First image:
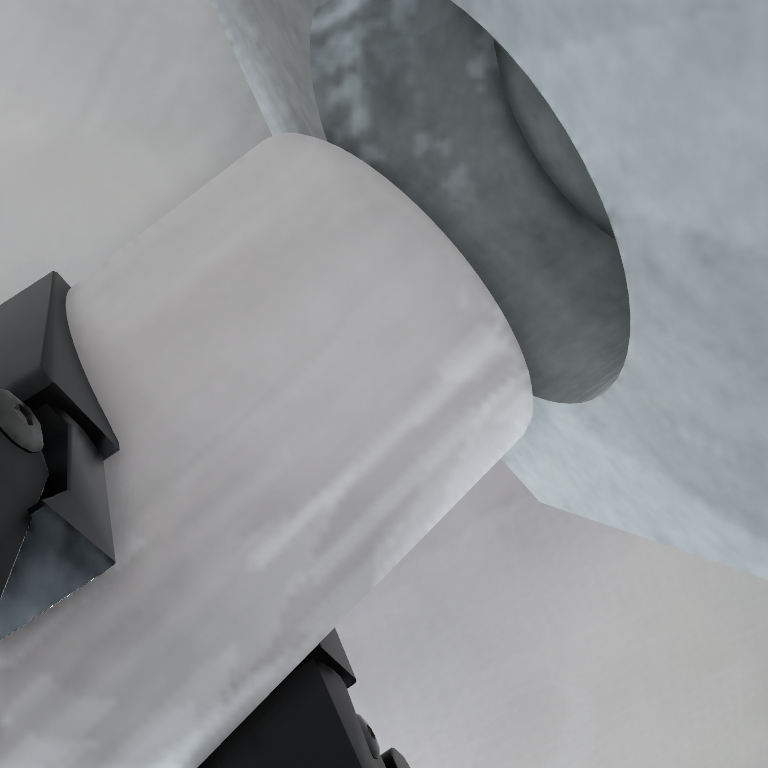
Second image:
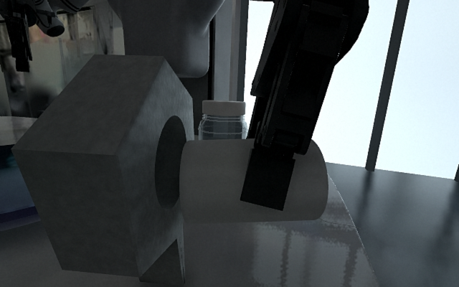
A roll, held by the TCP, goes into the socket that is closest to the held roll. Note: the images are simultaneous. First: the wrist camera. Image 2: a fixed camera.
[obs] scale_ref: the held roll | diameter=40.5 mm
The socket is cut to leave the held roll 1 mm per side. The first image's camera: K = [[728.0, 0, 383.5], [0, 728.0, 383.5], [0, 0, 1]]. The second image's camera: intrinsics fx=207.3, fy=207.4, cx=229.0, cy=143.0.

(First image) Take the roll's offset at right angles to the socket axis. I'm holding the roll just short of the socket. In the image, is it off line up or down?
down

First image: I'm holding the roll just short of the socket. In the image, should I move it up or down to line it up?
up

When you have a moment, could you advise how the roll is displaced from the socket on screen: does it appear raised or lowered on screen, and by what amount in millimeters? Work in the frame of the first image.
Lowered, 3.3 mm

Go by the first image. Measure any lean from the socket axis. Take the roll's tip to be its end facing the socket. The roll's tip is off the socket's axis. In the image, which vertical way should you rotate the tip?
Down

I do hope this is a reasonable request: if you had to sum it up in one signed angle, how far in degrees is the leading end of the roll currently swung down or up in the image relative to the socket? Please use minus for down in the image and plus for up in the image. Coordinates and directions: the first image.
+6°

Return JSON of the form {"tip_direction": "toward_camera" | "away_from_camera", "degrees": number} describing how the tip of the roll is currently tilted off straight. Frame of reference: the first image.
{"tip_direction": "away_from_camera", "degrees": 2}

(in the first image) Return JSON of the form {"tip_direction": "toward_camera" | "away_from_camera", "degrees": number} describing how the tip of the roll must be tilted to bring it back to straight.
{"tip_direction": "toward_camera", "degrees": 2}

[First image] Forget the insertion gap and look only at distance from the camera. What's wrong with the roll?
Too far from the camera.

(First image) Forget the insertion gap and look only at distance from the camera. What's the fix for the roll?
Move it toward the camera.

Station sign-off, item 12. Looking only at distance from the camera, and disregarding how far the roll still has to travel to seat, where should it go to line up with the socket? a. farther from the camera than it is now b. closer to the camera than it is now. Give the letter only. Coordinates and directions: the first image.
b
